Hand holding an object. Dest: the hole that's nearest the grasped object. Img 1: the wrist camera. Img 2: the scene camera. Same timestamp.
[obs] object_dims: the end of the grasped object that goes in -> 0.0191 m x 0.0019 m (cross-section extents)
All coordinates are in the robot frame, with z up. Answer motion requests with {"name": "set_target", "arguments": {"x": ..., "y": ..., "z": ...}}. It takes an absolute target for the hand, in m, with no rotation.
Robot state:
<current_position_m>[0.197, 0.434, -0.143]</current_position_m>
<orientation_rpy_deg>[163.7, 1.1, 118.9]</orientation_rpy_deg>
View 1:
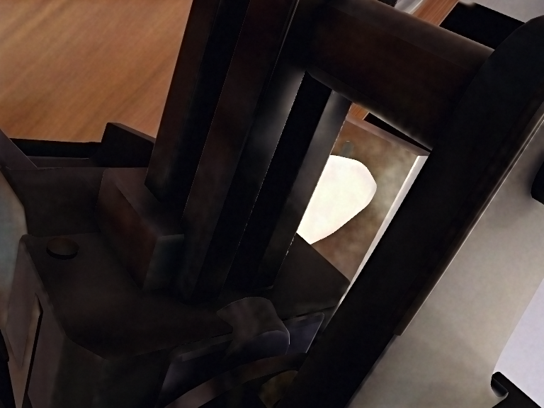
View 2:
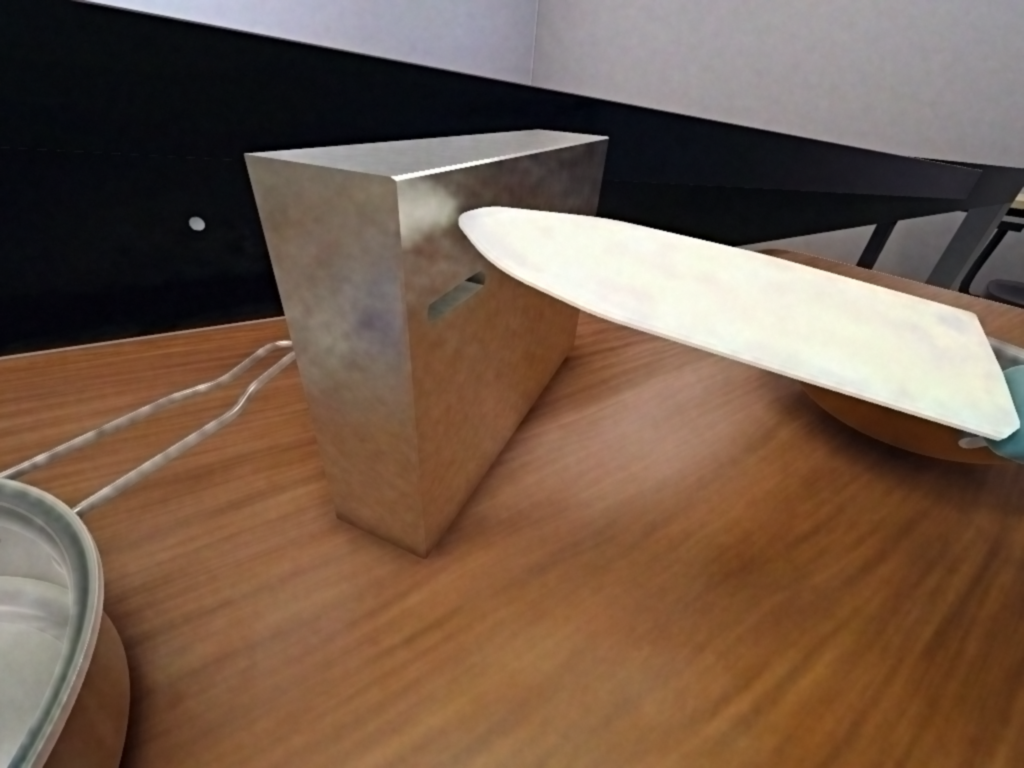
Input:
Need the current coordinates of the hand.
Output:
[0.197, 0.434, -0.143]
